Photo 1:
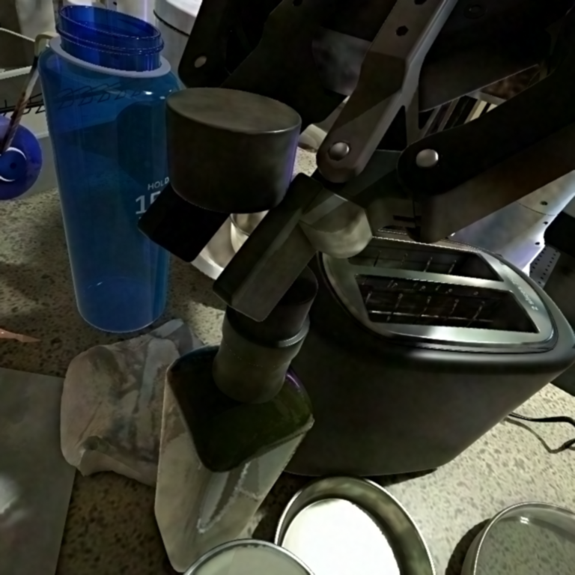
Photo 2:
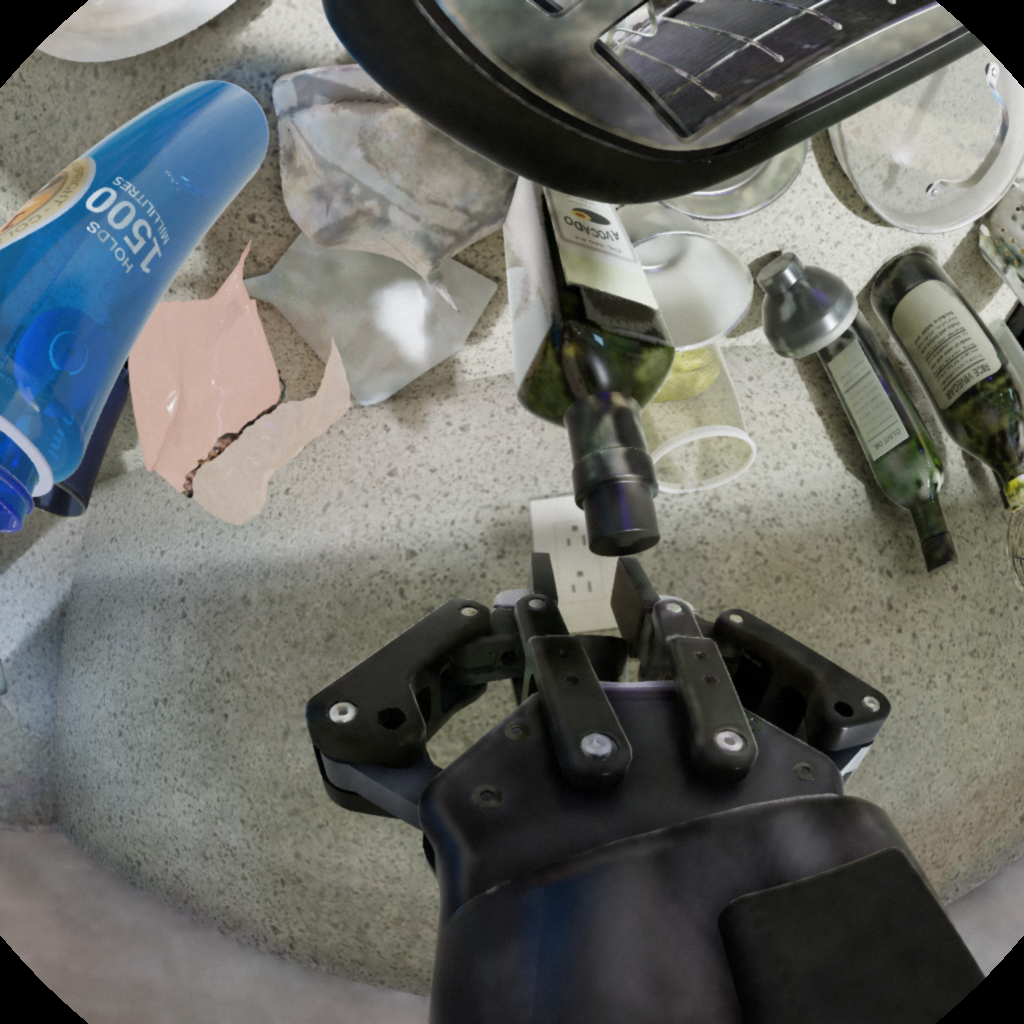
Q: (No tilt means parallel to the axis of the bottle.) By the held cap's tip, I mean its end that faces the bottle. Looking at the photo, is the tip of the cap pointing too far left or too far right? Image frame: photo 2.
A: It's pointing too far right.
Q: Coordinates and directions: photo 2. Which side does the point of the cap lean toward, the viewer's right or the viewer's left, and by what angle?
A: The viewer's right, 6.7°
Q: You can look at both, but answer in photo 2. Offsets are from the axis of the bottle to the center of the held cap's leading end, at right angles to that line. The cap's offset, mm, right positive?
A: -17.6 mm
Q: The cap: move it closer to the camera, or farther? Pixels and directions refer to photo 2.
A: Closer
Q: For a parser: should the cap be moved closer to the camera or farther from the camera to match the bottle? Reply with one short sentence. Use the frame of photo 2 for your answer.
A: It should be moved closer to the camera.
